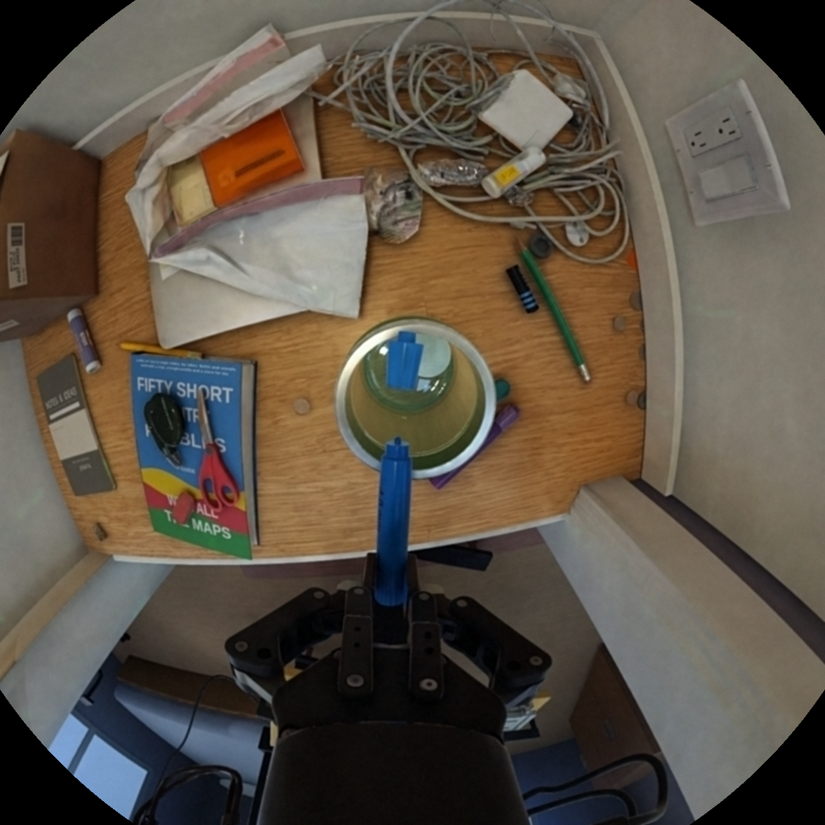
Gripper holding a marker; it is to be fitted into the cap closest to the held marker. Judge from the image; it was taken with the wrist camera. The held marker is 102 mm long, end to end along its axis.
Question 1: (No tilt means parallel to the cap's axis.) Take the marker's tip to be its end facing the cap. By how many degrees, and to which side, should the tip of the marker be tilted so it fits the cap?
3.5° to the right
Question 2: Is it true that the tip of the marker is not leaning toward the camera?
Yes
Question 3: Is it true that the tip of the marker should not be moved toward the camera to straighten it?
No
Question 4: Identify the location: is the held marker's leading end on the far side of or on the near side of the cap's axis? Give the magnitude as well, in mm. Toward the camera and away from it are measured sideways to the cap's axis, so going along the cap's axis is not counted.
Unclear from this view: somewhere between 2.0 mm to the near side and 15.0 mm to the far side. A closer look or another angle would help.
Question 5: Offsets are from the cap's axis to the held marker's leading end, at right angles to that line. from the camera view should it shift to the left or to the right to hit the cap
to the left
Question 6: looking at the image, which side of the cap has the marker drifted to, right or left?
right
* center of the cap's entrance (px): (400, 387)
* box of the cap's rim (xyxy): [387, 384, 413, 389]
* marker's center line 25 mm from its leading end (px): (395, 482)
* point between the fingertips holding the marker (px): (391, 565)
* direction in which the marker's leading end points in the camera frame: [0.06, -0.99, -0.12]
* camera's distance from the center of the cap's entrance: 16.9 cm
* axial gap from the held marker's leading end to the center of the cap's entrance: 26.0 mm
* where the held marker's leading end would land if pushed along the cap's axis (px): (404, 386)
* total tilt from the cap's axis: 5.3°
